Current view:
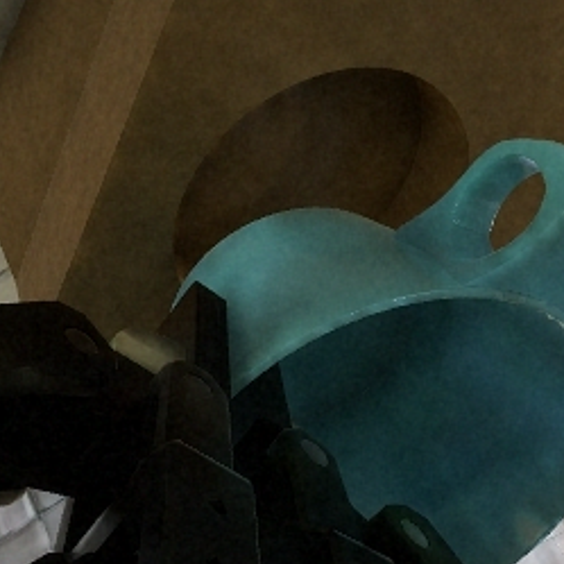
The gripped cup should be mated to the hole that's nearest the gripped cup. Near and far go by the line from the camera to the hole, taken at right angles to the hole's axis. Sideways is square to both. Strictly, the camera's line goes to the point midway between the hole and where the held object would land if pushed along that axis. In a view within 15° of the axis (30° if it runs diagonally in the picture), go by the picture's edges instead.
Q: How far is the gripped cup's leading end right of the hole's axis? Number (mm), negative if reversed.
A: -20.8
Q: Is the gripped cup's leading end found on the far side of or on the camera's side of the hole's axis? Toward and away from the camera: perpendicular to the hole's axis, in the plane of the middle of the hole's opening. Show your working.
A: Leading end at (291, 318), hole at (326, 219)
Gap along the axis ≈ 9.2 mm
Pushed straight in, it lands at (279, 296)
Its miss has a component of 40.4 px away from the camera
Scale that way ≈ 2.65 px/mm
Offset = 40.4 / 2.65 = 15.2 mm
=> far side
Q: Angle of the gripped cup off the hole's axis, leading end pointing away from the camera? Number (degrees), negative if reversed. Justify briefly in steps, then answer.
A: Leading end at (291, 318)
50 mm back along its center line: (362, 452)
If it were straight, that would be at (374, 469)
The difference has a component of 18.1 px towards the camera
At about 2.29 px/mm, that's 18.1 / 2.29 = 7.9 mm
Its back end leans asin(7.9 / 50) = 9° that way, so its leading end points away from the camera
=> +9
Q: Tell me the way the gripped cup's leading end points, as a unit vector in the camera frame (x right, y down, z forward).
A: [-0.25, -0.59, 0.77]
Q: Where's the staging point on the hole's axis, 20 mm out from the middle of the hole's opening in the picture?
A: (359, 268)
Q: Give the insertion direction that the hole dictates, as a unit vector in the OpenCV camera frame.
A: [-0.32, -0.68, 0.66]
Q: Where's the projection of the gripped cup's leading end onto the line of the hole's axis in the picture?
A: (341, 241)
